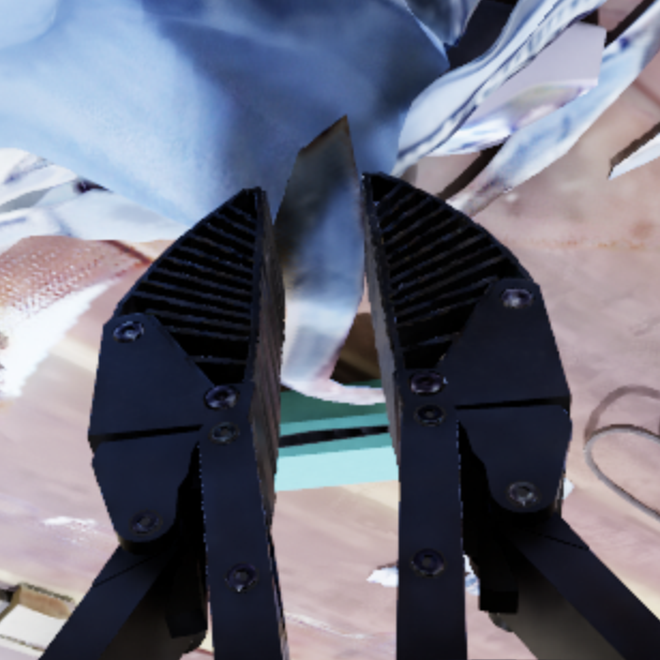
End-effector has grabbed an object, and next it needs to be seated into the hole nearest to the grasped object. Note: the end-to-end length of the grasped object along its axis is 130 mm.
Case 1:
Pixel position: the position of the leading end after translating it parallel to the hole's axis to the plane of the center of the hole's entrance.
(381, 448)

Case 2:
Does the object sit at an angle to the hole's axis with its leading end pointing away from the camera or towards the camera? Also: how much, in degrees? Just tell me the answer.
away, 2°

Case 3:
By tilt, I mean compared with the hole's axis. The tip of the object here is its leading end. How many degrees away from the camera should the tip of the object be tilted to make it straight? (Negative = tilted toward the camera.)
-2°

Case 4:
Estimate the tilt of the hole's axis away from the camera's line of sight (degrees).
23°

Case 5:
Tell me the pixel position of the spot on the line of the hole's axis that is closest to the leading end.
(311, 388)

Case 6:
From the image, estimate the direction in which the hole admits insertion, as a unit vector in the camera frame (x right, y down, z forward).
[0.17, 0.49, 0.85]

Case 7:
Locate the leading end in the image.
(372, 402)

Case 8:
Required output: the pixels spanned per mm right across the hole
2.9

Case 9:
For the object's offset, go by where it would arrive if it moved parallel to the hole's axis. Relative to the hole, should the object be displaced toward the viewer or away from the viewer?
Away from the viewer

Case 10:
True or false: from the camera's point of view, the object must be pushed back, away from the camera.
True

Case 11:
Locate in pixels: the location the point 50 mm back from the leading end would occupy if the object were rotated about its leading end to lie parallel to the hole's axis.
(356, 321)

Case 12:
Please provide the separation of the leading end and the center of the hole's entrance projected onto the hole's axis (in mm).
38 mm

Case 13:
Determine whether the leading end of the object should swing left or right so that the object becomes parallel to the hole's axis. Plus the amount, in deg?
right, 1°

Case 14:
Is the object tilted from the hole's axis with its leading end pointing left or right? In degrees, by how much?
left, 1°

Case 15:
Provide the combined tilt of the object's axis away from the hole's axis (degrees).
2°
